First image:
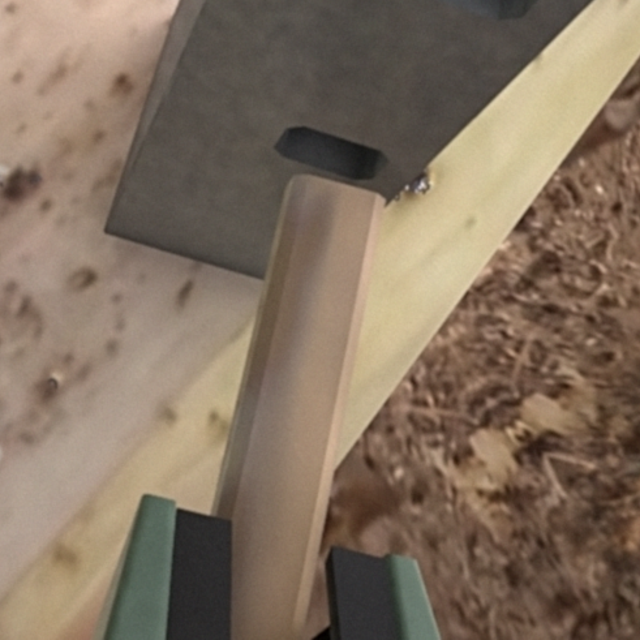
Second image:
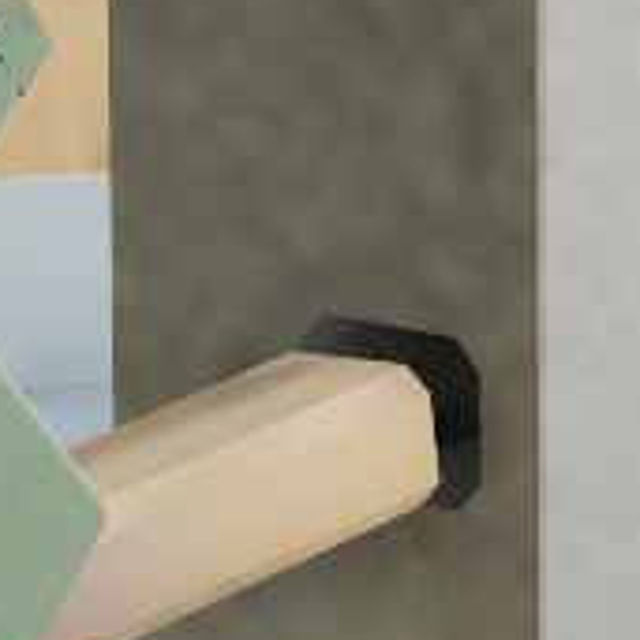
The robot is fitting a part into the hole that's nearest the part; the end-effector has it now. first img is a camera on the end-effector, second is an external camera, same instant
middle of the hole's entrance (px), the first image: [330, 154]
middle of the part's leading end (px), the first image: [335, 193]
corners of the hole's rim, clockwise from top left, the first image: [290, 121], [394, 155], [368, 184], [269, 152]
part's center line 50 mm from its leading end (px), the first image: [263, 531]
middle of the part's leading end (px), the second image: [356, 428]
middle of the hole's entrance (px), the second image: [390, 412]
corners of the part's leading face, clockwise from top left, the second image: [270, 349], [426, 367], [442, 507], [286, 488]
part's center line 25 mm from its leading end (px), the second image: [142, 524]
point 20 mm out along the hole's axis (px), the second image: [217, 464]
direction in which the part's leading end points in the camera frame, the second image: [0.63, -0.25, 0.74]
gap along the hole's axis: 0.64 cm
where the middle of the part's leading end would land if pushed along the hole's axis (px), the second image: [411, 411]
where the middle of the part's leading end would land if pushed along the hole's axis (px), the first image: [343, 156]
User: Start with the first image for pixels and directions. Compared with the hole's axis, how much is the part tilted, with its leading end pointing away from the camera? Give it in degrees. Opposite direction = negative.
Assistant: -5.2
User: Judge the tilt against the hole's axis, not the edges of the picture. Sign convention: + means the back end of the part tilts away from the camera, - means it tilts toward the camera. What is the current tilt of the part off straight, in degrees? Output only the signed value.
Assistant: +5.2
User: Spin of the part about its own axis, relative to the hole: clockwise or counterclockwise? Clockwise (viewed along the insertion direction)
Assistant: counterclockwise
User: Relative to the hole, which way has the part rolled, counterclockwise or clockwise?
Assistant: counterclockwise
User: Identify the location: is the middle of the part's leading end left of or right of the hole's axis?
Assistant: right
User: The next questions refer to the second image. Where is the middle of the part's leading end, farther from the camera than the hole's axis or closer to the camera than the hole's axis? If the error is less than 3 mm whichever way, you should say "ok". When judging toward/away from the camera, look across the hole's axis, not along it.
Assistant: ok
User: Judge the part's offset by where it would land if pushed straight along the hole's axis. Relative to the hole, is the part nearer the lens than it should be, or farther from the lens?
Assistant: Nearer
